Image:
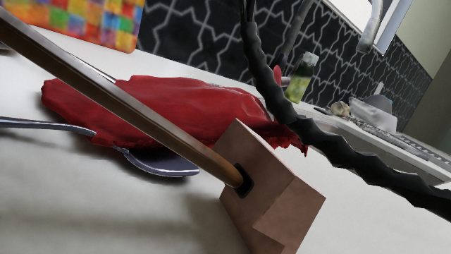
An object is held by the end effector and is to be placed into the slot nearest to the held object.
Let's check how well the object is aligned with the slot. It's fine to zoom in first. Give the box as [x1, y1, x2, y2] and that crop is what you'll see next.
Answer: [130, 40, 290, 200]
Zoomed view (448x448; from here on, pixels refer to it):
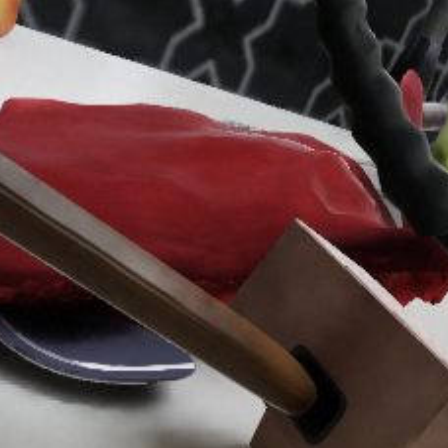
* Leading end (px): (305, 393)
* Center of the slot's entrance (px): (306, 392)
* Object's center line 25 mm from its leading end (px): (210, 329)
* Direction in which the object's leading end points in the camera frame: [0.66, 0.51, 0.55]
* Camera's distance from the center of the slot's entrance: 17.8 cm

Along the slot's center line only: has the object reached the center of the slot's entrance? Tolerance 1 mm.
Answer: Yes
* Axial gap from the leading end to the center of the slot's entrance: 0.0 mm
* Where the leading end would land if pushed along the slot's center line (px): (305, 393)
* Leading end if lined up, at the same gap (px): (306, 392)

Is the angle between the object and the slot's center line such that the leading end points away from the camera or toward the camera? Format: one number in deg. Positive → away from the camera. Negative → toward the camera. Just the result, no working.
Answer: 5

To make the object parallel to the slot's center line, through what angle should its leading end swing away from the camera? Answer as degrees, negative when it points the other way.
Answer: -5
